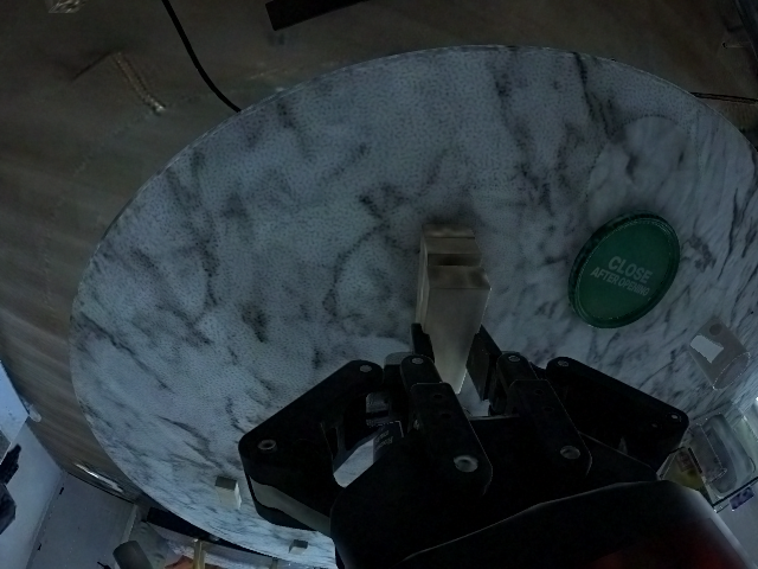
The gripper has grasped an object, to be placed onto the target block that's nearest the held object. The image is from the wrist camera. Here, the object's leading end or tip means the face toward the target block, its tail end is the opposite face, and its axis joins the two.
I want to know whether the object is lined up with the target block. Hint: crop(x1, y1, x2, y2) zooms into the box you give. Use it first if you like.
crop(340, 190, 560, 410)
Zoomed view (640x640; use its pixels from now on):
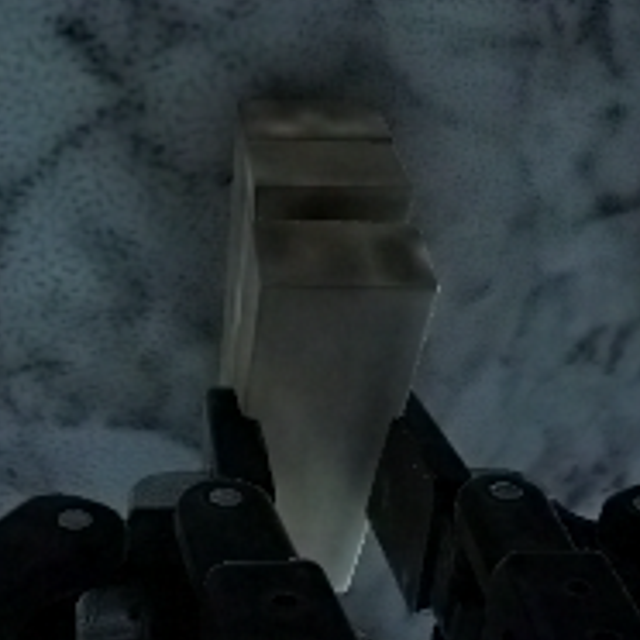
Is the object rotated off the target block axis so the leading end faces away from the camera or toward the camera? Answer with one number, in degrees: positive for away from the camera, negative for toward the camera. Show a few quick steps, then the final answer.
If it were straight, the object would be seen about 43° from end-on
It's seen about 48° from end-on
Its tail end leans 48 - 43 = 5° away from the camera, so its leading end points toward the camera
So: -5
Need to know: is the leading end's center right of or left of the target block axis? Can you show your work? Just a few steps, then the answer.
Leading end at (302, 399), target block at (311, 377)
Gap along the axis ≈ 5.2 mm
Pushed straight on, it lands at (298, 379)
Its miss has a component of 13.1 px left
Scale that way ≈ 5.81 px/mm
Offset = 13.1 / 5.81 = 2.3 mm
So: Left
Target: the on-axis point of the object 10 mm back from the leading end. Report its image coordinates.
(309, 444)
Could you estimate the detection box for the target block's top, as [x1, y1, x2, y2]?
[223, 183, 418, 527]
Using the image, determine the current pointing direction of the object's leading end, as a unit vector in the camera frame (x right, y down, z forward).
[0.01, -0.64, 0.77]
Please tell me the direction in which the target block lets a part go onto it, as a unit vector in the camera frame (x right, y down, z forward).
[0.00, -0.57, 0.82]
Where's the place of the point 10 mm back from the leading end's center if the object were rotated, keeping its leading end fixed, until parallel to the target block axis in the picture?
(311, 440)
